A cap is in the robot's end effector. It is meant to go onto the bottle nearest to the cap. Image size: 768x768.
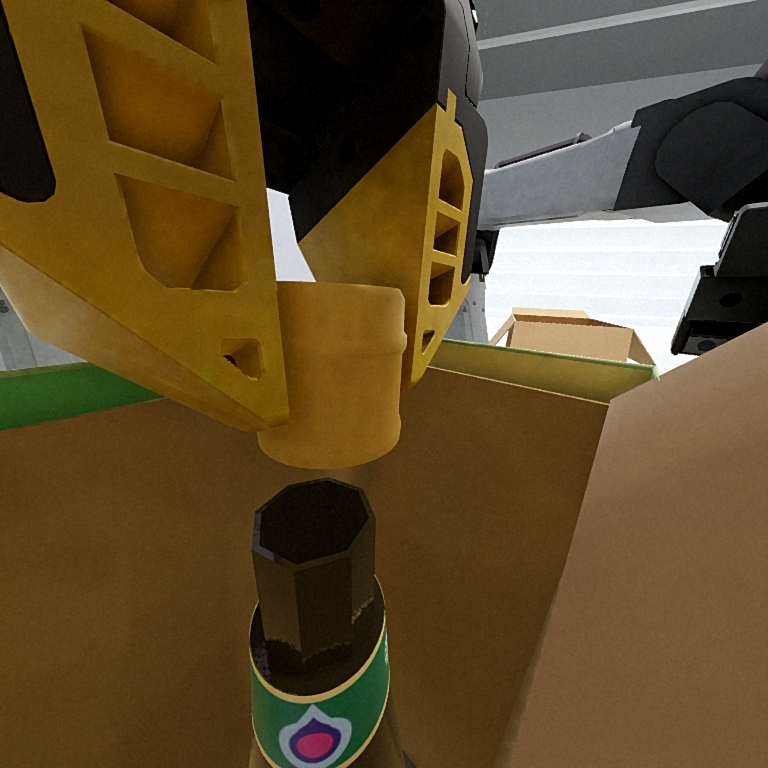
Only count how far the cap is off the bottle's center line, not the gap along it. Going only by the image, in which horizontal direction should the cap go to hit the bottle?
Leftward
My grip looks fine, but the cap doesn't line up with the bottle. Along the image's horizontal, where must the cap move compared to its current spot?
To the left of it.
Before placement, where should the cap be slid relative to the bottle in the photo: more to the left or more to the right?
It should be slid more to the left.
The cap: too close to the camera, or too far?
Too far
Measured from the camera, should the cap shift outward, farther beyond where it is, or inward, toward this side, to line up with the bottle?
Inward
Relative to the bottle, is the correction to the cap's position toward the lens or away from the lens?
Toward the lens
